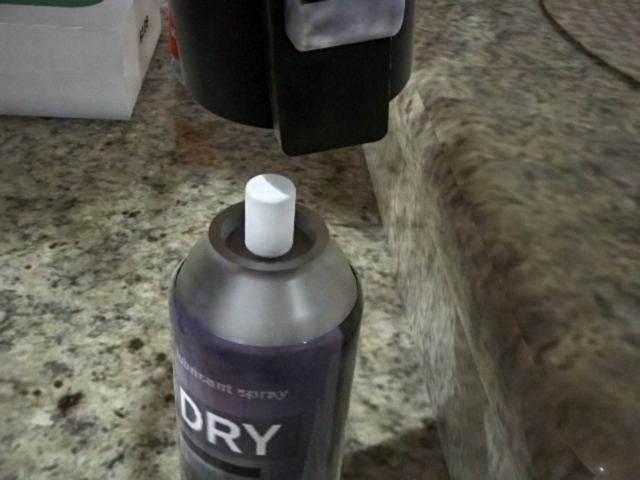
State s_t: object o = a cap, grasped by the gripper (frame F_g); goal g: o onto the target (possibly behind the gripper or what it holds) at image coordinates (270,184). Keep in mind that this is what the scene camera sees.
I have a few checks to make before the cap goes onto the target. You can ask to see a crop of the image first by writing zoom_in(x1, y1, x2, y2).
zoom_in(80, 0, 470, 390)
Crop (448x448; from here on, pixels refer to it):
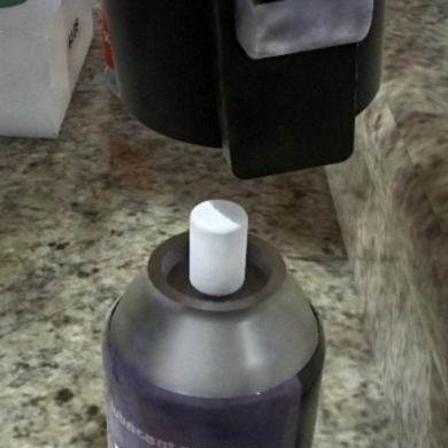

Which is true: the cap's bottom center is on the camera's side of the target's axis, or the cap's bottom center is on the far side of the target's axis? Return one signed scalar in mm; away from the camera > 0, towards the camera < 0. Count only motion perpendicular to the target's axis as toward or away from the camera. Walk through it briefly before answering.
Bottom at (250, 73), target at (219, 212)
Gap along the axis ≈ 27.0 mm
Pushed straight on, it lands at (243, 191)
Its miss has a component of 21.9 px away from the camera
Scale that way ≈ 2.54 px/mm
Offset = 21.9 / 2.54 = 8.6 mm
So: 8.6

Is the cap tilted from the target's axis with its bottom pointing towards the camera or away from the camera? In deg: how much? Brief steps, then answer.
If it were straight, the cap would be seen about 66° from end-on
It's seen about 60° from end-on
Its top leans 66 - 60 = 6° towards the camera, so its bottom points away from the camera
So: Away, 6 degrees

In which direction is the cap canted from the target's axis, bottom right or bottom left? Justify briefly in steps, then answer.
Bottom at (250, 73)
10 mm back along its center line: (247, 26)
If it were straight, that would be at (252, 23)
The difference has a component of 5.5 px left
At about 5.32 px/mm, that's 5.5 / 5.32 = 1.0 mm
Its top leans asin(1.0 / 10) = 6° that way, so its bottom points right
So: Right
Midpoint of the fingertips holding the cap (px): (247, 88)
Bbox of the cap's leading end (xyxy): [118, 12, 381, 149]
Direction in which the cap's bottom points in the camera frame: [0.03, 0.72, 0.69]
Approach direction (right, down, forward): [-0.07, 0.80, 0.60]
